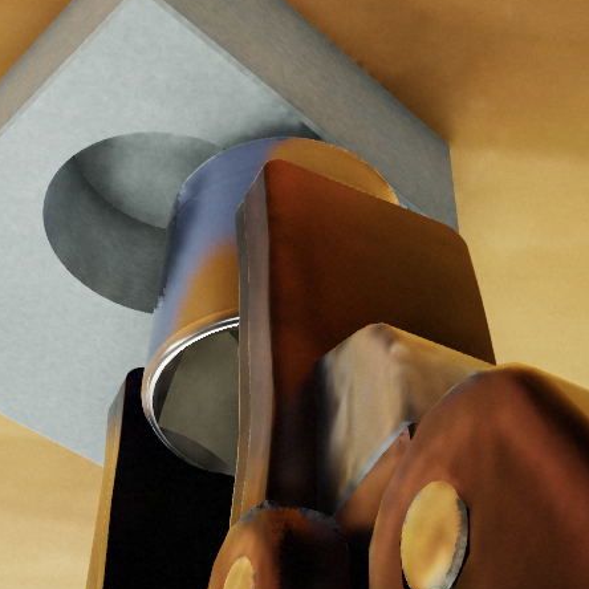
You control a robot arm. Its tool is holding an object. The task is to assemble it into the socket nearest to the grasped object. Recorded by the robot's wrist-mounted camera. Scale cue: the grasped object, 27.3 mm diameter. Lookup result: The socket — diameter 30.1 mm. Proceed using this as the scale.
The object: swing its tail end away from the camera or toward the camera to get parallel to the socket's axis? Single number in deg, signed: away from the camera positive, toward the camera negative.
1
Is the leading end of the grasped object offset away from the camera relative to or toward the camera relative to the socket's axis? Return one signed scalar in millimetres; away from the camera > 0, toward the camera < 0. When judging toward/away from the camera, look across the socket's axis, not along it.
-6
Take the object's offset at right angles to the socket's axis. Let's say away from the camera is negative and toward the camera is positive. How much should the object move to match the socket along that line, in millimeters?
-6 mm
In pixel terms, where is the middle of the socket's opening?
[168, 232]
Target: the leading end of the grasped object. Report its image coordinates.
[287, 223]
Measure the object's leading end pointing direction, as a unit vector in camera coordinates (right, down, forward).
[0.00, -0.68, 0.73]
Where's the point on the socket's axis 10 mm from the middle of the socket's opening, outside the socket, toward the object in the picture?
[156, 291]
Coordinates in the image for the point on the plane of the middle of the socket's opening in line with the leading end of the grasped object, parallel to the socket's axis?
[287, 211]
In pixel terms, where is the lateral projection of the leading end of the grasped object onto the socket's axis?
[165, 244]
